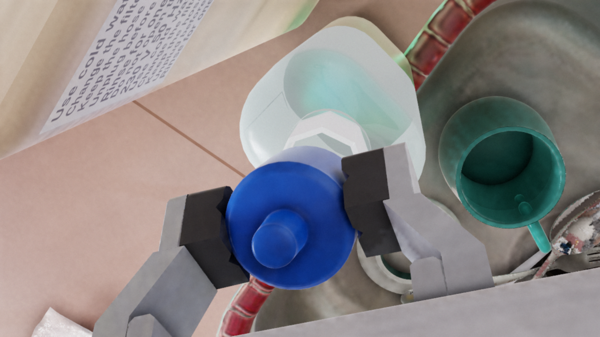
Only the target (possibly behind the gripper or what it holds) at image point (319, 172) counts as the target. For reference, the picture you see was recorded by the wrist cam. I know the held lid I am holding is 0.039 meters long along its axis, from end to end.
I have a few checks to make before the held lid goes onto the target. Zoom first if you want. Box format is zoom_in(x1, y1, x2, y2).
zoom_in(180, 70, 420, 310)
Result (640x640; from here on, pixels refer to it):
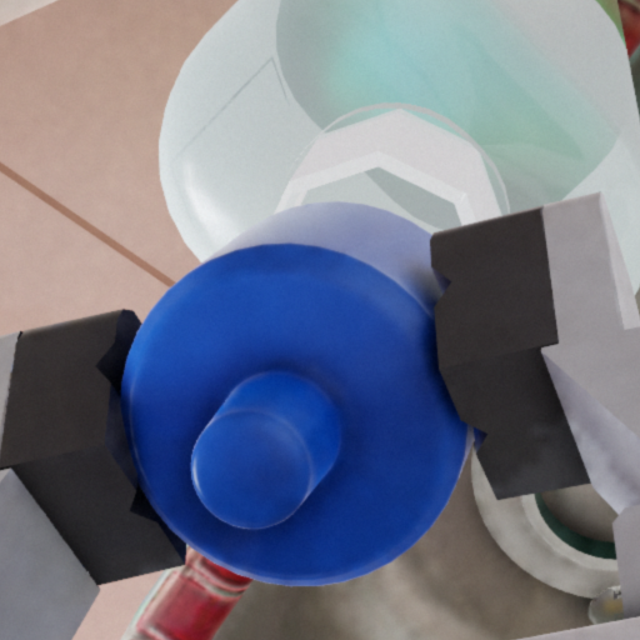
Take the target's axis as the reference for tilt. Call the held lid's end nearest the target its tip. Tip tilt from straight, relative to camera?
3° away from the camera.
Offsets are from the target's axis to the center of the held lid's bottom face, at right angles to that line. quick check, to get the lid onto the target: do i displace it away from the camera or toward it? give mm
toward the camera, 6.4 mm
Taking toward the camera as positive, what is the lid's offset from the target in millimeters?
-6.4 mm
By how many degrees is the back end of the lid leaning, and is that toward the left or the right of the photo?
5°, toward the left.
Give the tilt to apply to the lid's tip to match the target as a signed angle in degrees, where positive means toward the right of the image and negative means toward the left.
-5°
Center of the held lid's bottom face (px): (341, 352)
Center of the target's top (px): (373, 272)
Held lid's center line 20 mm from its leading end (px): (297, 408)
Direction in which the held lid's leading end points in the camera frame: [0.19, -0.19, 0.96]
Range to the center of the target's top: 17.5 cm
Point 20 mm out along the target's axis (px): (348, 336)
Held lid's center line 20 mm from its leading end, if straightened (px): (311, 428)
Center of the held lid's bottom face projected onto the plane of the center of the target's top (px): (349, 331)
